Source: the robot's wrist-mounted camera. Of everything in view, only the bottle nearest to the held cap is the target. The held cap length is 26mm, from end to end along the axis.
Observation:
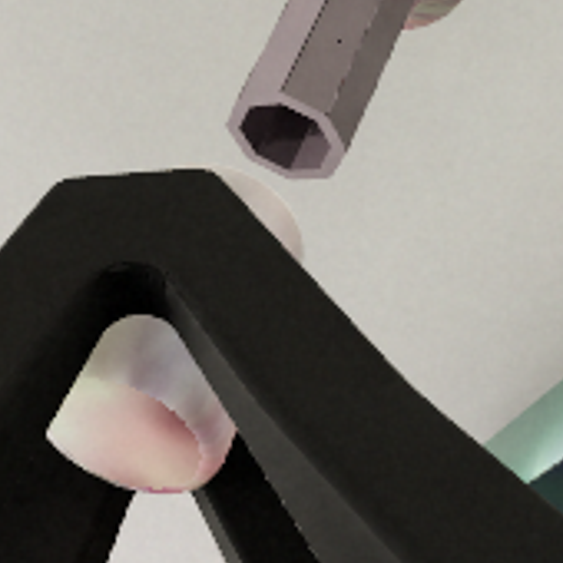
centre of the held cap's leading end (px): (221, 227)
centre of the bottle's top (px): (285, 138)
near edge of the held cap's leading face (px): (250, 168)
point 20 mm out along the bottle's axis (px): (208, 296)
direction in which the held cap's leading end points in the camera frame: [0.33, -0.69, 0.64]
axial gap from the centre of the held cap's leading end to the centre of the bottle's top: 12.6 mm
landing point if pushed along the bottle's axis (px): (269, 131)
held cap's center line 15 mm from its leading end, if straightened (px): (158, 356)

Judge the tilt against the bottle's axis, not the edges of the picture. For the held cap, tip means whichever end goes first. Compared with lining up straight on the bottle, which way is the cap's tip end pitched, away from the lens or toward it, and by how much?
Away from the lens, 12°

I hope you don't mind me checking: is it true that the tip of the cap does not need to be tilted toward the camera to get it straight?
No
